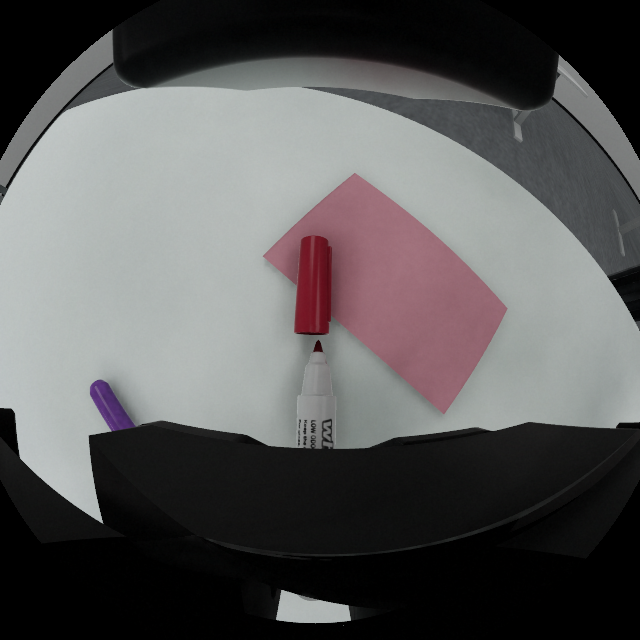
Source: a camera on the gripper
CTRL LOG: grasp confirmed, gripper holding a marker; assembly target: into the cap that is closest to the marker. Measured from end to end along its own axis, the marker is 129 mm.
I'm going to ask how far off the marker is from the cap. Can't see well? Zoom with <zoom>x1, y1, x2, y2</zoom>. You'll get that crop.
<zoom>260, 320, 360, 420</zoom>
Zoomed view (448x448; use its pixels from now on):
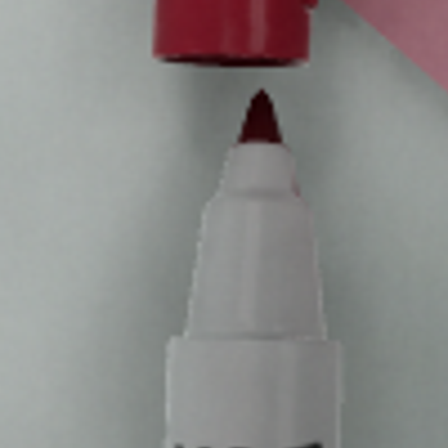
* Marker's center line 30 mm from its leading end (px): (253,393)
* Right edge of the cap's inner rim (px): (301,63)
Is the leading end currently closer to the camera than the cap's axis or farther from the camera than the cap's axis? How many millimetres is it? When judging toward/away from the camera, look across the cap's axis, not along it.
Can't tell exactly from this view: somewhere between 2.0 mm closer and 22.0 mm farther. I'd look again from closer, or from another side.
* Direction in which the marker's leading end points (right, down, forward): [0.02, -0.93, 0.36]
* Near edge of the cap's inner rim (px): (229,55)
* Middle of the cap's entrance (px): (230,61)
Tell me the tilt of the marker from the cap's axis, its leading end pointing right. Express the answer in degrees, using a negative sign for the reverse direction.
0
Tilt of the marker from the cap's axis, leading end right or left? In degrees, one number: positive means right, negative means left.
0
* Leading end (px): (261,88)
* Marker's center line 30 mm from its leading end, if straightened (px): (253,385)
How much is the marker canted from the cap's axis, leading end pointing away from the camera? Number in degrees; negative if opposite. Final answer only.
13
